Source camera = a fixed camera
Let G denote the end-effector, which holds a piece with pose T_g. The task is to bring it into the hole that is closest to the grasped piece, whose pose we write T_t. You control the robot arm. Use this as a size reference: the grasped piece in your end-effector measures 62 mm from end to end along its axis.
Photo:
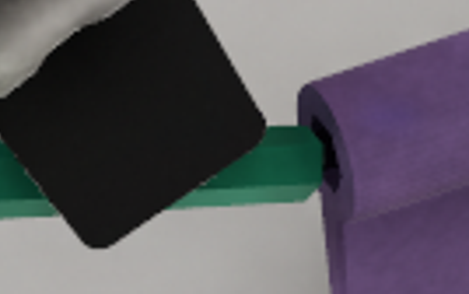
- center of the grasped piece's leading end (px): [309, 163]
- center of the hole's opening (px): [324, 154]
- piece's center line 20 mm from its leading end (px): [136, 171]
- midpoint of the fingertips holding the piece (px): [154, 155]
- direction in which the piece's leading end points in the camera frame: [0.98, -0.08, 0.21]
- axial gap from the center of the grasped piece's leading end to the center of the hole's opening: 1.8 mm
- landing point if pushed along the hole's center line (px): [324, 157]

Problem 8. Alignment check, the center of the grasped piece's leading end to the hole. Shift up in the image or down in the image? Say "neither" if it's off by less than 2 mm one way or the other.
neither

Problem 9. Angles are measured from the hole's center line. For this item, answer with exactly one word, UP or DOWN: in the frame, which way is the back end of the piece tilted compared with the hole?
UP

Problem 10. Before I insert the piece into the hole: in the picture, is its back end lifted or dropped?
Lifted

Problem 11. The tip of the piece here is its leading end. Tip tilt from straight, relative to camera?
12° away from the camera.

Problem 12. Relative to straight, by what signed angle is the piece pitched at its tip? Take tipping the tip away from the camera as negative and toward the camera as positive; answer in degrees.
-12°
